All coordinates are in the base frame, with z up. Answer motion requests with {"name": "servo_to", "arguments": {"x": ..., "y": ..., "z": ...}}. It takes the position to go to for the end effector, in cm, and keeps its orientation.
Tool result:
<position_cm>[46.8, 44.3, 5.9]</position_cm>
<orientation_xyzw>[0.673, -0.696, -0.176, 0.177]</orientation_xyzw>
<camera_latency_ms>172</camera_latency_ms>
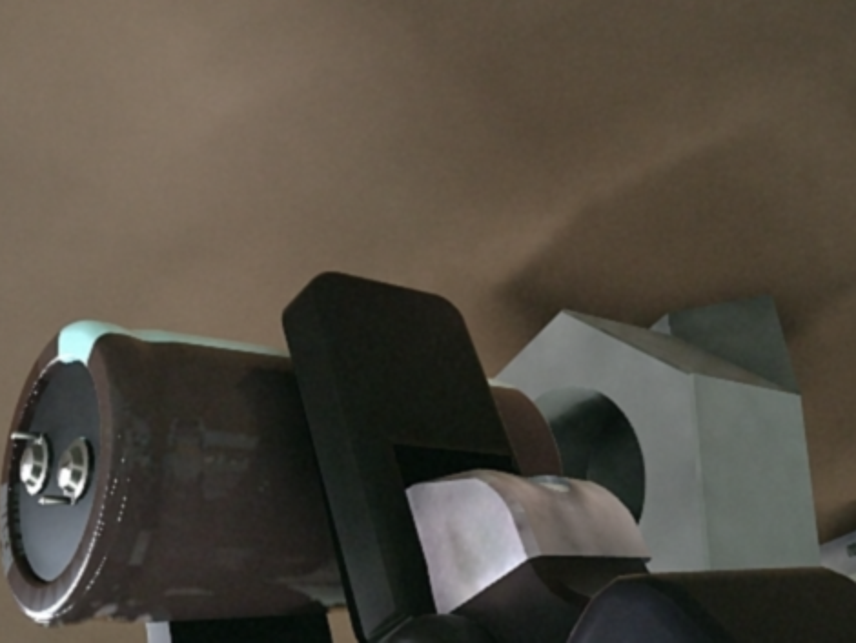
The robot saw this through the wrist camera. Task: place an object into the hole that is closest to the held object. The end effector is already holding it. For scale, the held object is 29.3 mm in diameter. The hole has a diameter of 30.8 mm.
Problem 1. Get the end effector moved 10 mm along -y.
{"name": "servo_to", "arguments": {"x": 46.8, "y": 43.3, "z": 5.9}}
